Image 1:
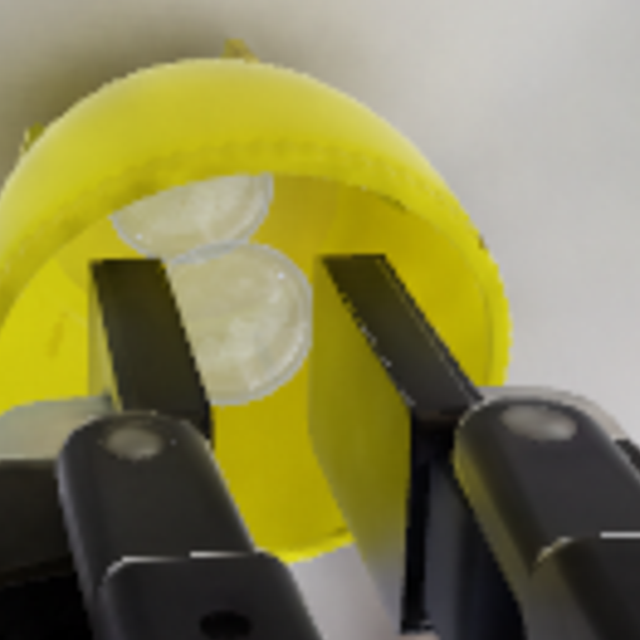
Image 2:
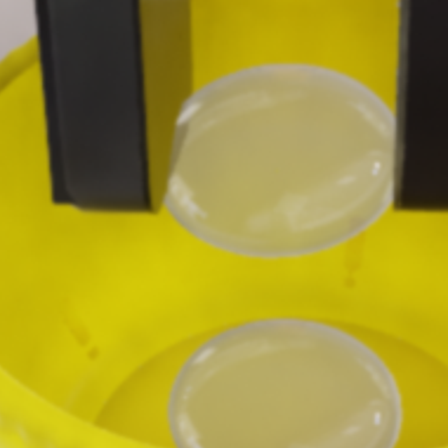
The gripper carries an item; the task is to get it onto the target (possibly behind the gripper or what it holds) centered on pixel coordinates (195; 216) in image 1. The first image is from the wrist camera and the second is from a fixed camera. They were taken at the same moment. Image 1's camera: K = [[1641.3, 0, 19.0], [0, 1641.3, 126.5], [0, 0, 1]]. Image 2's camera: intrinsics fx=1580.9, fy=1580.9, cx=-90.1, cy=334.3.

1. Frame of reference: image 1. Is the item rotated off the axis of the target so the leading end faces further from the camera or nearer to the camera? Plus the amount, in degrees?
further, 1 degree

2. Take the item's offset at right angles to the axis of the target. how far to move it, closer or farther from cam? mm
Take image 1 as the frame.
farther, 1.6 mm

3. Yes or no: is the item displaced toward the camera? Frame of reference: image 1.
Yes
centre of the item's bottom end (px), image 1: (222, 309)
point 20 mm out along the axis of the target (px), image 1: (225, 324)
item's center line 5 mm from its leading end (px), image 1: (230, 339)
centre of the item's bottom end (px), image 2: (277, 184)
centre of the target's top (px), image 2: (282, 369)
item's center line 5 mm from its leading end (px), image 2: (276, 133)
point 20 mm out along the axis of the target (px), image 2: (280, 193)
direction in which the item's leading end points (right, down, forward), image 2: [0.17, 0.71, 0.68]
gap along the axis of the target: 19.5 mm
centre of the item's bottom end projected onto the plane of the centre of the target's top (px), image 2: (279, 356)
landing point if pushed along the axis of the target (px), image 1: (193, 204)
